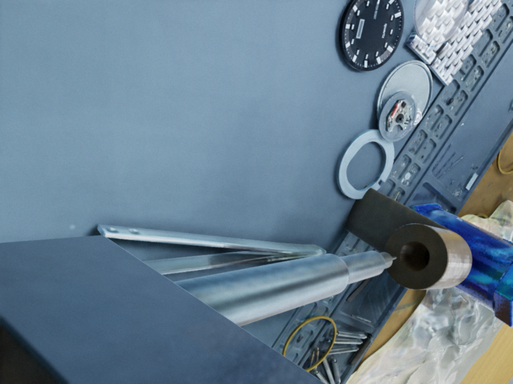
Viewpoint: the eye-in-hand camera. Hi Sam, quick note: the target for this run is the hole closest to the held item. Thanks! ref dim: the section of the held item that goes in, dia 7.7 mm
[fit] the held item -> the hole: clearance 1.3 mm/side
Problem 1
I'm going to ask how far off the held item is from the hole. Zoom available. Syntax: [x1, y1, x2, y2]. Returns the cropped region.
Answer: [340, 210, 440, 310]
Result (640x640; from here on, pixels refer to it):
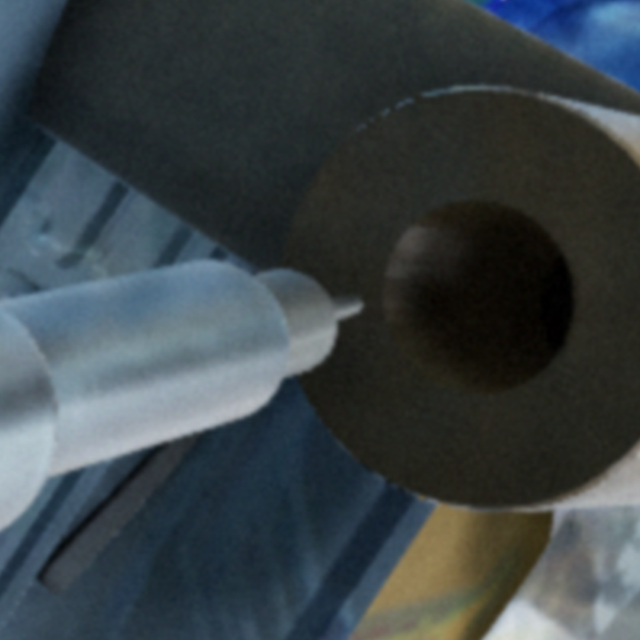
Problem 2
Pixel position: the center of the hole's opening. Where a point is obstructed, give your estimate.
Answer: [476, 296]
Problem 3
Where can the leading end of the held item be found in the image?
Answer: [353, 304]
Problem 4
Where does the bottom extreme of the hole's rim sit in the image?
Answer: [472, 394]
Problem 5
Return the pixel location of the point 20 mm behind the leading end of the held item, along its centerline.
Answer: [199, 343]
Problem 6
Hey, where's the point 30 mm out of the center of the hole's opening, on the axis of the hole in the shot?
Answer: [242, 277]
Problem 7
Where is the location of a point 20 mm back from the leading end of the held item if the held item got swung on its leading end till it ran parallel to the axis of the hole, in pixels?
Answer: [189, 292]
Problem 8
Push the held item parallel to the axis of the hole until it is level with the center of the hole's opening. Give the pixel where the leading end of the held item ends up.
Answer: [406, 308]
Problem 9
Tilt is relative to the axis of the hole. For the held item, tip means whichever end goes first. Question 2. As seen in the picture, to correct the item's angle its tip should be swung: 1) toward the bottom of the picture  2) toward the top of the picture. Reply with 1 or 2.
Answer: 1
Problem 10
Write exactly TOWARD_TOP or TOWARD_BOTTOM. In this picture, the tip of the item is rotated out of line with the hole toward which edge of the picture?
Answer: TOWARD_TOP
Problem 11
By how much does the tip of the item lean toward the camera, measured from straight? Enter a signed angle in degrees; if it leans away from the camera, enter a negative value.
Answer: -2°
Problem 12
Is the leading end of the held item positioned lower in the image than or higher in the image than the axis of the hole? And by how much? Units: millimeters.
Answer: lower, 0.9 mm
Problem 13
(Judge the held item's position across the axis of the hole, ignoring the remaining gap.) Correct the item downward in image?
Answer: No
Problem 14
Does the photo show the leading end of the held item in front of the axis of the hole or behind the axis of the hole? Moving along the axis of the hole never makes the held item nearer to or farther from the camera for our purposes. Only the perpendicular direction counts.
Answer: behind
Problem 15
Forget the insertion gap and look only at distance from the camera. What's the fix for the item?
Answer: Move it toward the camera.
